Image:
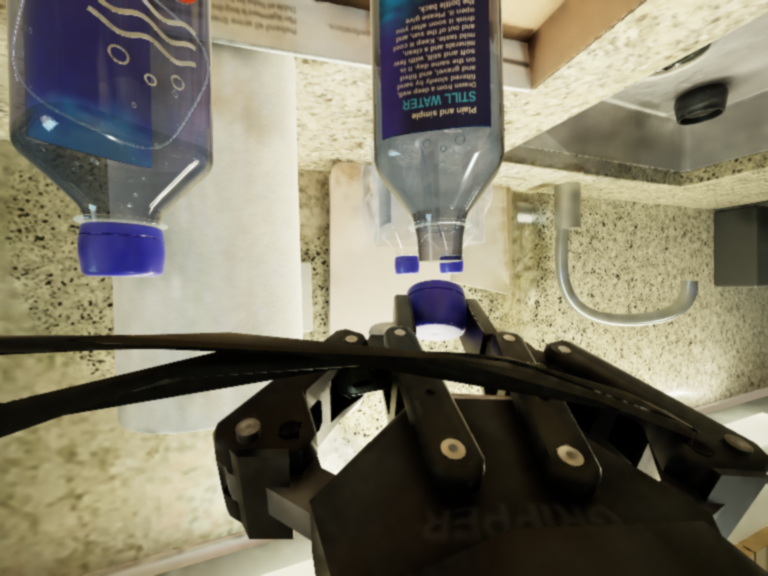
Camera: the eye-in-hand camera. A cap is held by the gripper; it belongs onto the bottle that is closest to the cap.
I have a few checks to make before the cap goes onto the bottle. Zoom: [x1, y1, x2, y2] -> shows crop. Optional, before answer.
[370, 230, 490, 350]
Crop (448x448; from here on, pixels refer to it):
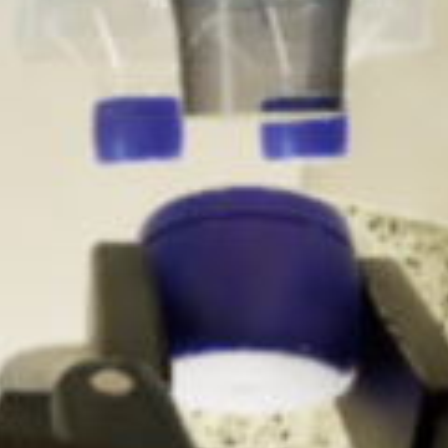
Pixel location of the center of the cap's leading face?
[243, 233]
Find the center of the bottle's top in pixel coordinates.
[262, 118]
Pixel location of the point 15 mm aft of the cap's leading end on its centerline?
[244, 334]
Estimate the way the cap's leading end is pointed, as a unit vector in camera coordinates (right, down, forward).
[0.05, -0.89, 0.44]
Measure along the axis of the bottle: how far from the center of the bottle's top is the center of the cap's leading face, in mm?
16.0 mm
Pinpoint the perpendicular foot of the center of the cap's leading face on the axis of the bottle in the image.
[264, 231]
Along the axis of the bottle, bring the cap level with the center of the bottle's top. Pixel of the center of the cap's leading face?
[240, 117]
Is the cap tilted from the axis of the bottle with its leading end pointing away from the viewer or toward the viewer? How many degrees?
28.0 degrees away
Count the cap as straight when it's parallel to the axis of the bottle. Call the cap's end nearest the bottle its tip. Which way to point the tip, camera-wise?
Toward the camera.
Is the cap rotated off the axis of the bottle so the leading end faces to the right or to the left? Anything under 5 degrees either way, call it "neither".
neither
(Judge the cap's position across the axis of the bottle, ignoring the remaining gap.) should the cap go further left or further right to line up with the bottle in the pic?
further right
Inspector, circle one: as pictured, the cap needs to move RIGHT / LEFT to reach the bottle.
Right
